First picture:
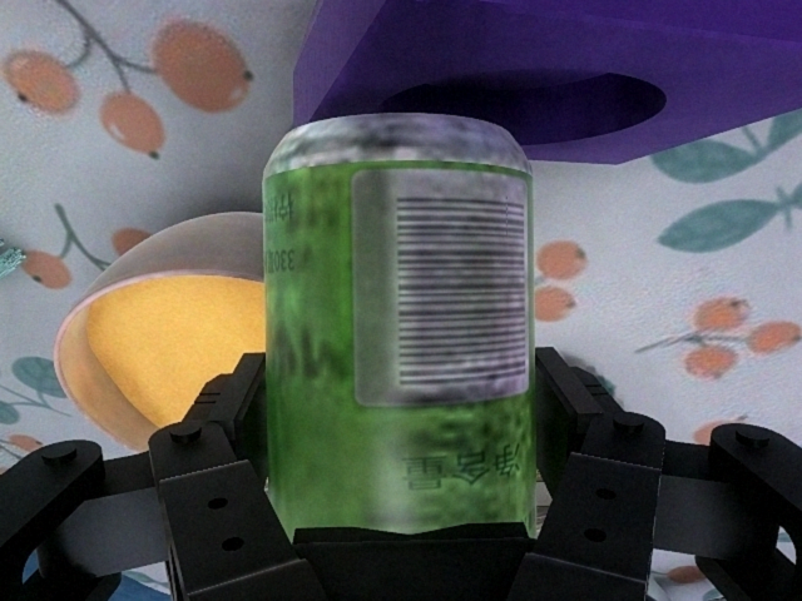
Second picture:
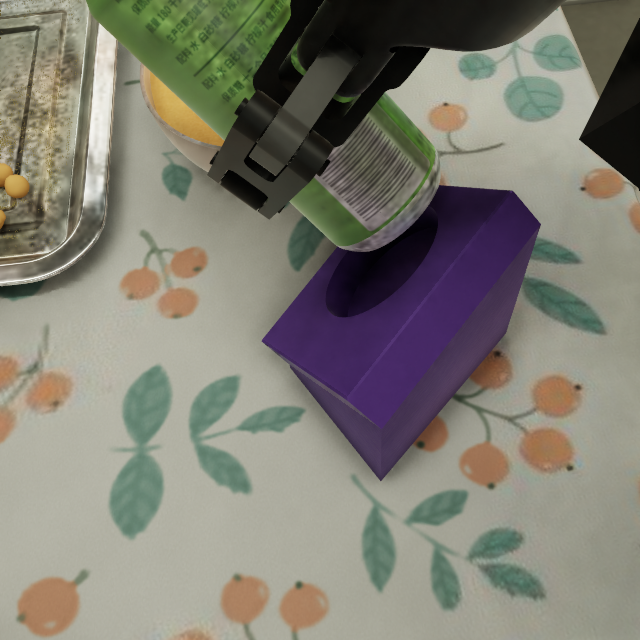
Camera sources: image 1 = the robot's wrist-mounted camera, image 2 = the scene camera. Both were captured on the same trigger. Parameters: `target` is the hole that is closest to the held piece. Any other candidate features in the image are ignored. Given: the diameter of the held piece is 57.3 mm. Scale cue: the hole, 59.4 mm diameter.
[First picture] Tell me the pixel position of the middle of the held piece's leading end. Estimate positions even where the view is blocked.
(397, 141)
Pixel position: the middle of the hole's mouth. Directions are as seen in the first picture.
(515, 115)
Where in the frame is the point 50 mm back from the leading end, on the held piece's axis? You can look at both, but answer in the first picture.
(400, 372)
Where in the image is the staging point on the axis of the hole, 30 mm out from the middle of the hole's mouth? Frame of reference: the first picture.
(515, 257)
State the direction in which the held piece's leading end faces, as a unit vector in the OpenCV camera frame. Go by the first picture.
[-0.01, -1.00, -0.02]
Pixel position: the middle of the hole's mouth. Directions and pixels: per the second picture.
(379, 259)
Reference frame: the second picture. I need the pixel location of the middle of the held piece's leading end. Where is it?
(395, 207)
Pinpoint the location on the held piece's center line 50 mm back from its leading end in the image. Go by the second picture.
(313, 124)
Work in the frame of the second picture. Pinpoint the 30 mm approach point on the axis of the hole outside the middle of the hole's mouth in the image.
(330, 211)
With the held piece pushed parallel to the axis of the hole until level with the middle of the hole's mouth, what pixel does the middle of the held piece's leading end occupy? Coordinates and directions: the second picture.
(401, 214)
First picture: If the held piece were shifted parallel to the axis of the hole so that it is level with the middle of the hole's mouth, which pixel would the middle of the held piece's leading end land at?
(397, 119)
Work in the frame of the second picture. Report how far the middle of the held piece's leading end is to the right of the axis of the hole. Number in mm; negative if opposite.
20
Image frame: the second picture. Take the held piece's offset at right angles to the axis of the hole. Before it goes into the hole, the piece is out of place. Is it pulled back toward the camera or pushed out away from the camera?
Pushed out
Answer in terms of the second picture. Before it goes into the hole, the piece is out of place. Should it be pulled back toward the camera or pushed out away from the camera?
Pulled back
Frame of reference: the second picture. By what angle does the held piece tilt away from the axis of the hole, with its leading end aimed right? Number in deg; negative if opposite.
1
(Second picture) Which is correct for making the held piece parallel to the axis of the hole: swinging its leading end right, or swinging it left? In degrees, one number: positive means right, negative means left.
-1
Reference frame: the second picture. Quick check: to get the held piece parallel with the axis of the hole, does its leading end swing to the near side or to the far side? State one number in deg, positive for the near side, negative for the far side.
0
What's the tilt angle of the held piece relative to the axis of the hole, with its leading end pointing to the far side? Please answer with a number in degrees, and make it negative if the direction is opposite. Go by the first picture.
-1
